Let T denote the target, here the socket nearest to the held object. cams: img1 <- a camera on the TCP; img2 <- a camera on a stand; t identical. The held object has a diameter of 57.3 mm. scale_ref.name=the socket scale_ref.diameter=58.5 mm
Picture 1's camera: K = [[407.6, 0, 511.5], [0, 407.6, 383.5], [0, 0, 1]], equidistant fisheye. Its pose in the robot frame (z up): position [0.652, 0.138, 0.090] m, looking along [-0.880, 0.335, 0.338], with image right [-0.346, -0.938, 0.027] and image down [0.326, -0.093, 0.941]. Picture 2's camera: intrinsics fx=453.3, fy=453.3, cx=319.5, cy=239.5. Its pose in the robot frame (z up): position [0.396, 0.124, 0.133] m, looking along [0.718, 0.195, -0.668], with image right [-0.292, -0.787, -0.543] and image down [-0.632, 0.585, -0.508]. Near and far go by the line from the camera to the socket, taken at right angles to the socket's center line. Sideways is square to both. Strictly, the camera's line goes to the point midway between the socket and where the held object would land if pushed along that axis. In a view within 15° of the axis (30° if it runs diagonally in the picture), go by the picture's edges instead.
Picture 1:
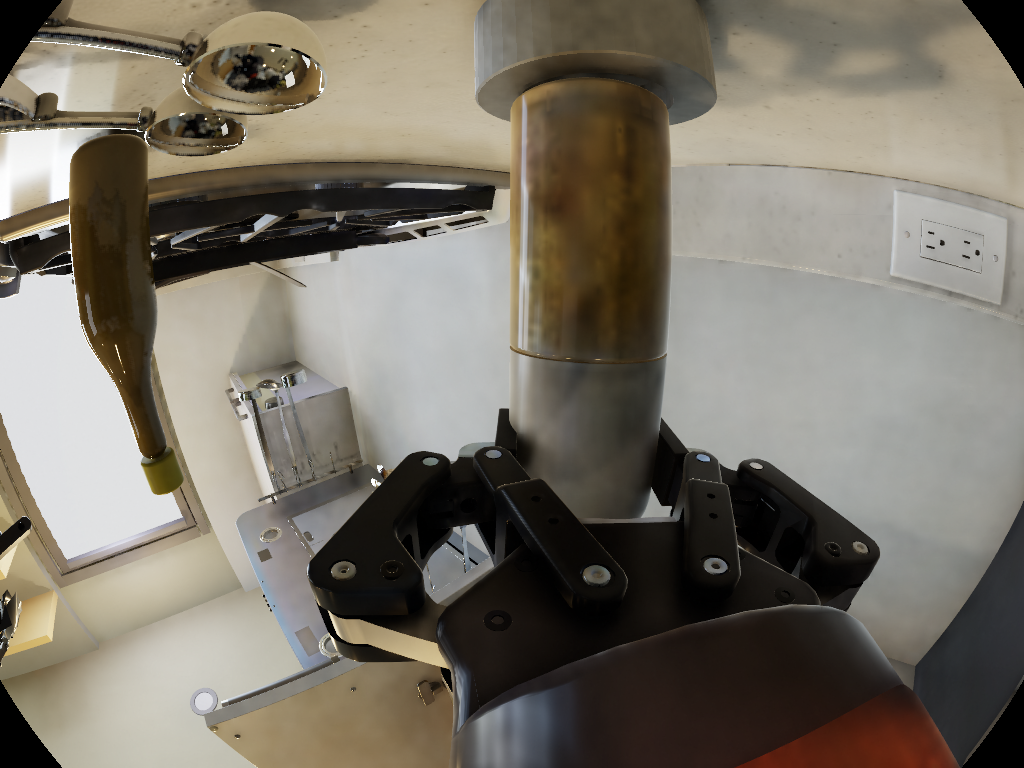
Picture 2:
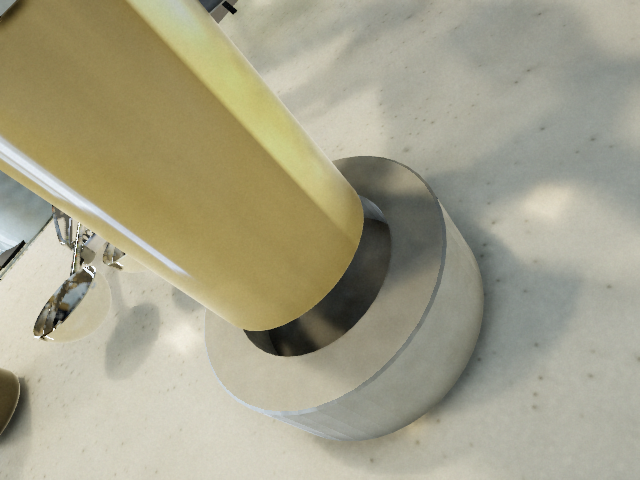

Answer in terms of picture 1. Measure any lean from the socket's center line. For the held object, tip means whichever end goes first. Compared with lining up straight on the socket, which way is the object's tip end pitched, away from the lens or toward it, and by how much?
Away from the lens, 5.4°
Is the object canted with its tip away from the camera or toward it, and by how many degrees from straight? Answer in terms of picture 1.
Tip away from the camera, 5.4°
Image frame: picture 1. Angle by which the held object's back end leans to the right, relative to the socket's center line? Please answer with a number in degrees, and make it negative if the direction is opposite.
-0.7
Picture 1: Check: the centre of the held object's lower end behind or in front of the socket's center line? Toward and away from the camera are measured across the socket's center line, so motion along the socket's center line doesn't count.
In front
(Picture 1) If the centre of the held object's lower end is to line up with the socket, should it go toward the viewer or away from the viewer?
Away
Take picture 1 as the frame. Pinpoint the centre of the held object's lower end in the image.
[589, 110]
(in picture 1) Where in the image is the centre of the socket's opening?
[596, 101]
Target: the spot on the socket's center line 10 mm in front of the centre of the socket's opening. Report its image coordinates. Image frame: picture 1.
[597, 125]
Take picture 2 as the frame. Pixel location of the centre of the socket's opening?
[307, 267]
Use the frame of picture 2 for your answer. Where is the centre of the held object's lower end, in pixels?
[288, 251]
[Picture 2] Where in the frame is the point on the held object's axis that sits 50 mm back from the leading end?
[169, 143]
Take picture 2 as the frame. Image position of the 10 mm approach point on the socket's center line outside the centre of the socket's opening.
[289, 252]
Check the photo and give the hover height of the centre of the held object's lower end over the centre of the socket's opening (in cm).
0.56 cm
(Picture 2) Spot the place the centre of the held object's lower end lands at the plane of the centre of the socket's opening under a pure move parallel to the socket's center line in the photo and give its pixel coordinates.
[298, 259]
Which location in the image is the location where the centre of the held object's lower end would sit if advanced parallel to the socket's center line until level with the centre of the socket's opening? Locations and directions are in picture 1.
[588, 97]
